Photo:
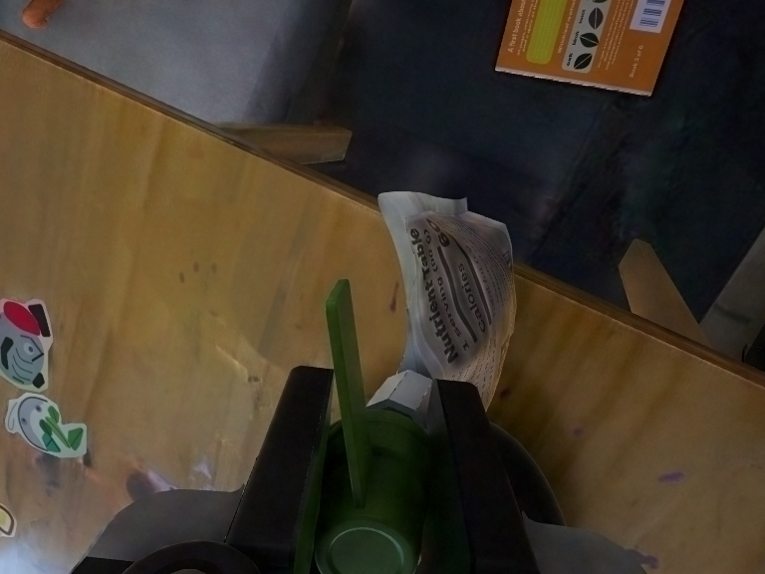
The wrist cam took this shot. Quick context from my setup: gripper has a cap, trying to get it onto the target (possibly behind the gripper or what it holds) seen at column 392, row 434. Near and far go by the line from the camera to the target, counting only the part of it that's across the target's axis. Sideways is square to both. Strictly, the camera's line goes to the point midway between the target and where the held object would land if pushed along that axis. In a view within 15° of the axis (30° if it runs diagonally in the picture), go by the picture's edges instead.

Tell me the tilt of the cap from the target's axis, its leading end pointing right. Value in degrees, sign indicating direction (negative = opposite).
-13
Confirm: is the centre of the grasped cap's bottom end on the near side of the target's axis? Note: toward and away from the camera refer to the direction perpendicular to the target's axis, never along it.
no
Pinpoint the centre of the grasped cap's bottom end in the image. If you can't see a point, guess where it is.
(379, 458)
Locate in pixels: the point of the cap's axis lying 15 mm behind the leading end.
(368, 528)
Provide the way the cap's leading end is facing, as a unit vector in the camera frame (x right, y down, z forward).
[0.09, -0.29, 0.95]
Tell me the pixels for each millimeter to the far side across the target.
5.2
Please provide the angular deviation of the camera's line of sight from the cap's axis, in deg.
36
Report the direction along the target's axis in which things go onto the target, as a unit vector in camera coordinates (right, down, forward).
[0.32, -0.23, 0.92]
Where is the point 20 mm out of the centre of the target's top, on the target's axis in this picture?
(345, 512)
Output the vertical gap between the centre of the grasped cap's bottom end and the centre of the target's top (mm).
4.2
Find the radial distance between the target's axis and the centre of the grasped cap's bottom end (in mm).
2.2
